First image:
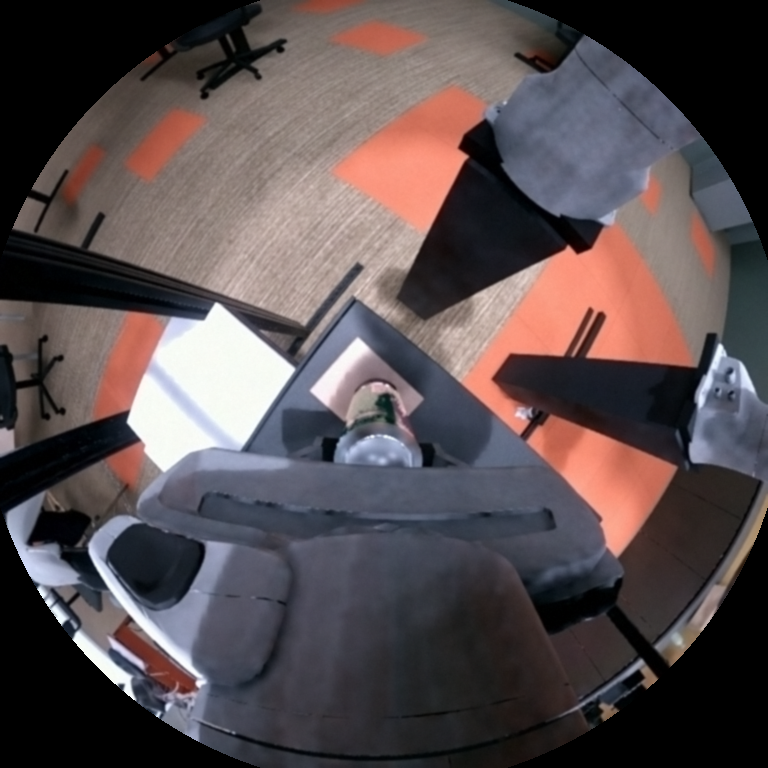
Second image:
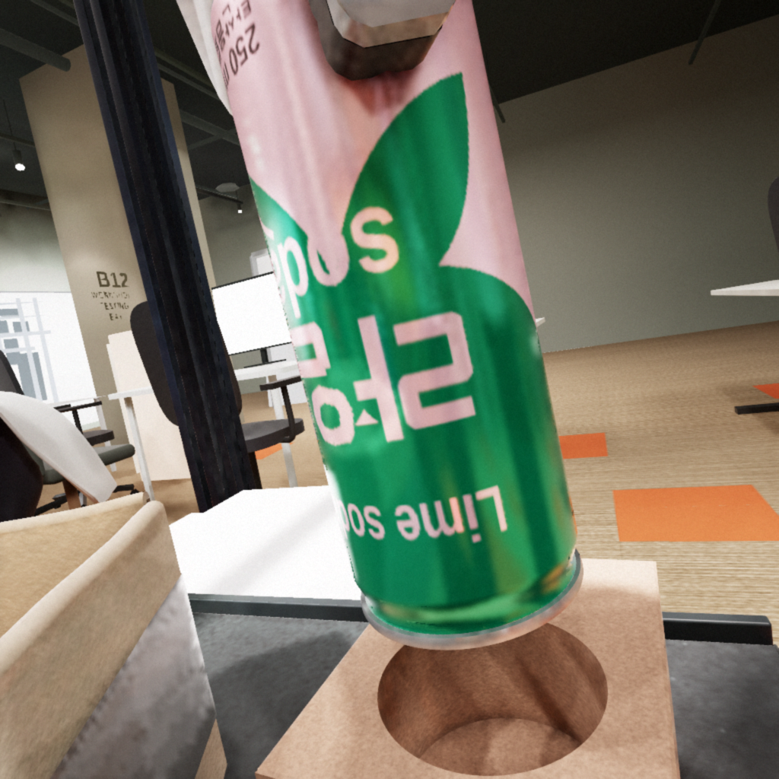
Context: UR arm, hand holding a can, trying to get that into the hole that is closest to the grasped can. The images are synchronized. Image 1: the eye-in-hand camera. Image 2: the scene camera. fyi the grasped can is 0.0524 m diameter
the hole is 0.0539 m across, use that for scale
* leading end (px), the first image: (376, 407)
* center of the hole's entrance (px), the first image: (376, 402)
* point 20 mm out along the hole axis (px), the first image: (377, 405)
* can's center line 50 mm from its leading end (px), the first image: (376, 422)
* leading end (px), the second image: (469, 579)
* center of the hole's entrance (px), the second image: (487, 678)
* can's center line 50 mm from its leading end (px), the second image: (422, 374)
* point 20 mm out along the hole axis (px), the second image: (474, 601)
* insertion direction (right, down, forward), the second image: [0.17, 0.98, 0.12]
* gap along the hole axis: 0.0254 m
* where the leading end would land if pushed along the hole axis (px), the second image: (484, 677)
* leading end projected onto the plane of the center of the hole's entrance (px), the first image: (376, 402)
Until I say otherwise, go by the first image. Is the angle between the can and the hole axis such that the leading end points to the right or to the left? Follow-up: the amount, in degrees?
right, 1 degree
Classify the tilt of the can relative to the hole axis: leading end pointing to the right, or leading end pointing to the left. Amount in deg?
right, 1 degree
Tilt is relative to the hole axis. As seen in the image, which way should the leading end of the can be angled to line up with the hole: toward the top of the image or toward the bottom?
bottom
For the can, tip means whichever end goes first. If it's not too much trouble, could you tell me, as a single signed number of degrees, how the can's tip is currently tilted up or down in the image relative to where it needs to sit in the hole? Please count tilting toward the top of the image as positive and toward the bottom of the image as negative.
+4°
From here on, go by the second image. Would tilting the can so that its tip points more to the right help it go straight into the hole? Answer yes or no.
no
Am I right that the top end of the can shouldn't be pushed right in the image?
No
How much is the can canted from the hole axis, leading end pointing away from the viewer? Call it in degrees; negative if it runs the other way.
1
